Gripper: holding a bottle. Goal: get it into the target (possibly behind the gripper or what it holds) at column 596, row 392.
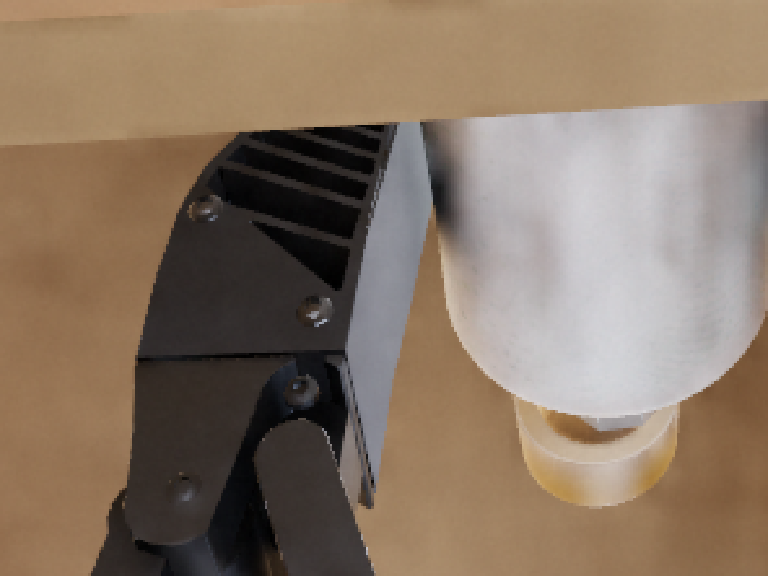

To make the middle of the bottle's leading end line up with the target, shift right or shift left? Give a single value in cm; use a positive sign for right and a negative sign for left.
-0.3
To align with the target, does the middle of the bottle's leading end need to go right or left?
Left
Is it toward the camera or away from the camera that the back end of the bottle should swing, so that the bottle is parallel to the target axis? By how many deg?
0°
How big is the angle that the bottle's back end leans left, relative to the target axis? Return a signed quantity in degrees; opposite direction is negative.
0
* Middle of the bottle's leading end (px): (615, 384)
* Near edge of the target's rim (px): (599, 444)
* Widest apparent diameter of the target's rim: 119 px
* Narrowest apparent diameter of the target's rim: 98 px
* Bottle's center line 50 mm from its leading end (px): (603, 153)
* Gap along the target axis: 0.1 cm
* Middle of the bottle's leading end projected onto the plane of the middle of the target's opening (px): (615, 390)
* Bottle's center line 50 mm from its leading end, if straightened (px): (602, 151)
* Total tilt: 0°
